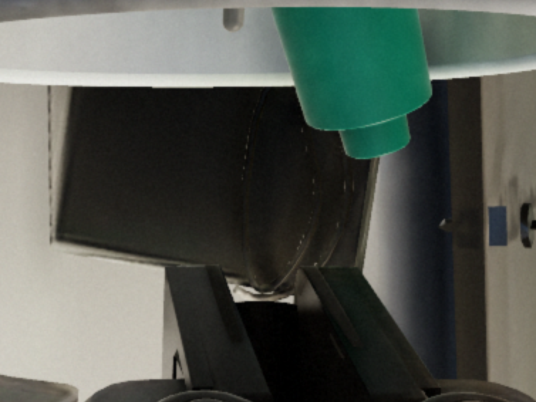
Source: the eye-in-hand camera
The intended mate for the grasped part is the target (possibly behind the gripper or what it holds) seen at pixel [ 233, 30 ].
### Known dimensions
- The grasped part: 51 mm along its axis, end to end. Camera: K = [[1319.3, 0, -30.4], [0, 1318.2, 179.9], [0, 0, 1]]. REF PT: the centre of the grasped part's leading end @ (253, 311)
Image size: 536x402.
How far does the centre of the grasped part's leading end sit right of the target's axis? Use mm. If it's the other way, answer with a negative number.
+1.8

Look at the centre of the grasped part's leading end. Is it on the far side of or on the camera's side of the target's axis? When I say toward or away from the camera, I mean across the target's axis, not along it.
Far side

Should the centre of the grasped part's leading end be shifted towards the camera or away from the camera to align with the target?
Towards

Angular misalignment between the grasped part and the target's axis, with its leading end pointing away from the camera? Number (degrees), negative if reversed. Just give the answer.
+18

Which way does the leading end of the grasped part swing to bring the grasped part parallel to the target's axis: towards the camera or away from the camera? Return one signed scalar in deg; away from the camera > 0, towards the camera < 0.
-18

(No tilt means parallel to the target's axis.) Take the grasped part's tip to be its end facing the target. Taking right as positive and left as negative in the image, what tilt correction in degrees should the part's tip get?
2°

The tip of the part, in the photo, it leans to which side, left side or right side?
left

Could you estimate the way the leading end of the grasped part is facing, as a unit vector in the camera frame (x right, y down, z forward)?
[0.01, -0.95, 0.31]

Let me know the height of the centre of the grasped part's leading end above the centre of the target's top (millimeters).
35.0 mm

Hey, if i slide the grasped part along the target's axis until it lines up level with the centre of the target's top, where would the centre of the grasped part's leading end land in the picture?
(248, 34)
